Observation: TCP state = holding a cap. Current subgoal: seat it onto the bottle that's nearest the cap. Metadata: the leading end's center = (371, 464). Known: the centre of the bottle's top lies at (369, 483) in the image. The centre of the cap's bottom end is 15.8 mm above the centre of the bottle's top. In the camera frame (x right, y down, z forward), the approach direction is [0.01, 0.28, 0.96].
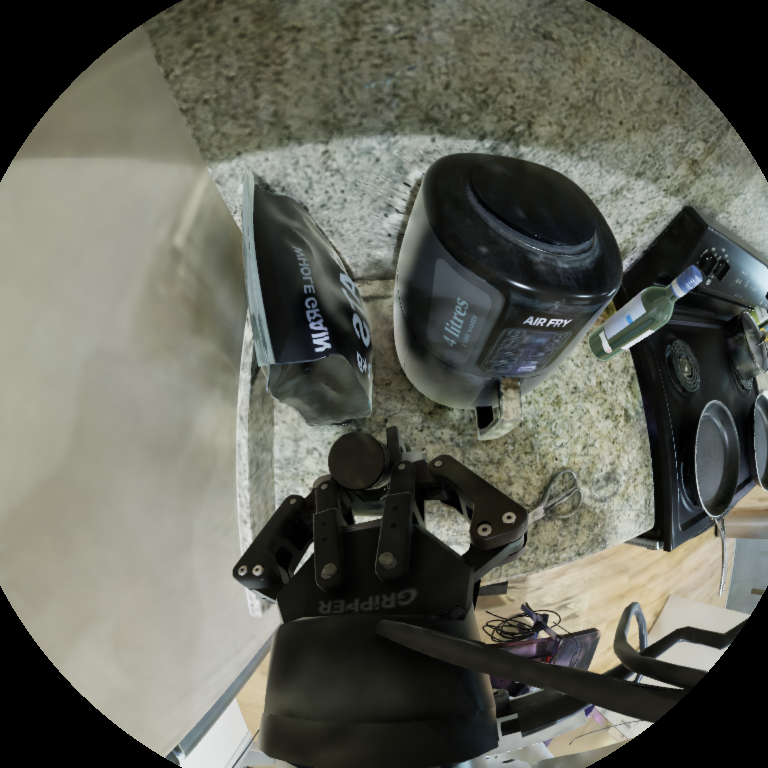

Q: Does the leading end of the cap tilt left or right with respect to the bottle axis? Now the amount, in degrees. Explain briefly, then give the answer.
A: Leading end at (371, 464)
30 mm back along its center line: (358, 461)
If it were straight, that would be at (368, 463)
The difference has a component of 10.3 px left
At about 1.92 px/mm, that's 10.3 / 1.92 = 5.4 mm
Its back end leans asin(5.4 / 30) = 10° that way, so its leading end points right
Answer: Right, 10 degrees
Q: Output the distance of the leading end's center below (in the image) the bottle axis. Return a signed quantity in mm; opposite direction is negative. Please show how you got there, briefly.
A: Leading end at (371, 464), bottle at (369, 483)
Gap along the axis ≈ 15.8 mm
Pushed straight on, it lands at (373, 464)
Its miss has a component of 19.1 px up in the image
Scale that way ≈ 1.48 px/mm
Offset = 19.1 / 1.48 = 12.9 mm
Answer: -12.9
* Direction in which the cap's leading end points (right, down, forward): [0.19, 0.31, 0.93]
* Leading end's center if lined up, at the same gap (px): (367, 485)
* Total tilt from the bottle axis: 10 degrees
